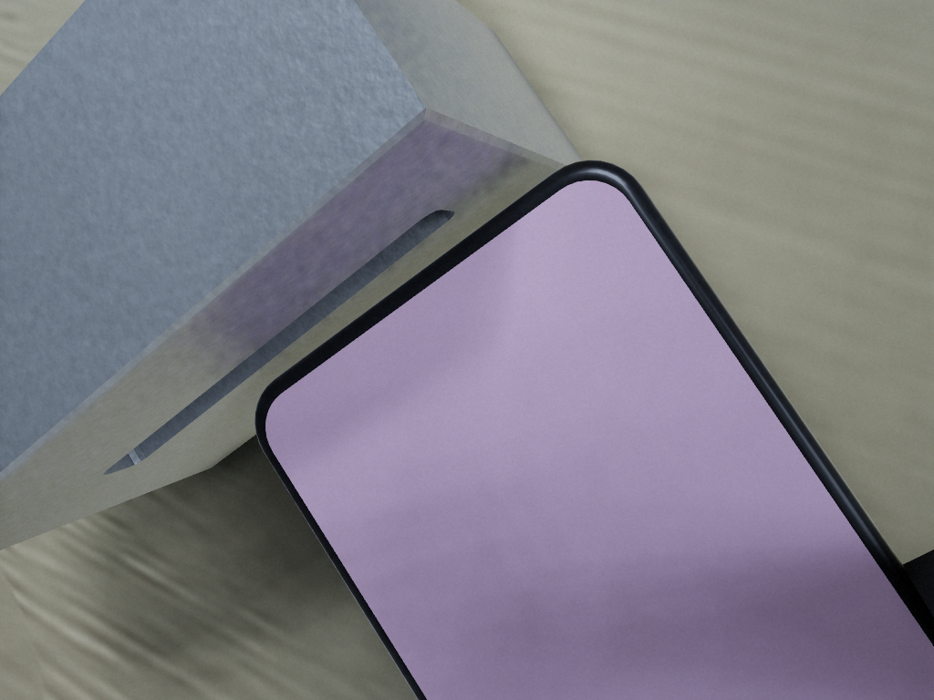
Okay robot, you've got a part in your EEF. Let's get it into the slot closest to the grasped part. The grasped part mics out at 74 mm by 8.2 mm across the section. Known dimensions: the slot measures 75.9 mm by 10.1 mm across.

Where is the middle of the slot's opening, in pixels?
[266, 353]
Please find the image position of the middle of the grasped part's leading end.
[410, 281]
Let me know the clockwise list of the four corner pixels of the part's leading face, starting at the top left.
[248, 395], [580, 149], [588, 156], [272, 388]
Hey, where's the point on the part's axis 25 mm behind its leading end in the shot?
[498, 415]
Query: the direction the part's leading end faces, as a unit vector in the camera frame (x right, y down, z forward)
[-0.54, -0.83, 0.08]
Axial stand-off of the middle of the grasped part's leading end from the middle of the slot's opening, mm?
3.5 mm
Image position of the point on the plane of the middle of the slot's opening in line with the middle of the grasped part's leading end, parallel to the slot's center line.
[399, 263]
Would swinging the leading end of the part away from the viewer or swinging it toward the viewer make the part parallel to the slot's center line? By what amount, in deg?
away, 0.9 degrees
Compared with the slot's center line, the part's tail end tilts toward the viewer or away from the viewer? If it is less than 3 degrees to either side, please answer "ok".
ok
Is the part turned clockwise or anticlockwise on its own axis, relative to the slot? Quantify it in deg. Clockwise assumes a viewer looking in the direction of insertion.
clockwise, 3.0 degrees
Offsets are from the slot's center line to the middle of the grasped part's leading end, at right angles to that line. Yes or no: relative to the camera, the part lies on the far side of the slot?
No
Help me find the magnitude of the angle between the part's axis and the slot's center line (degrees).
0.9 degrees
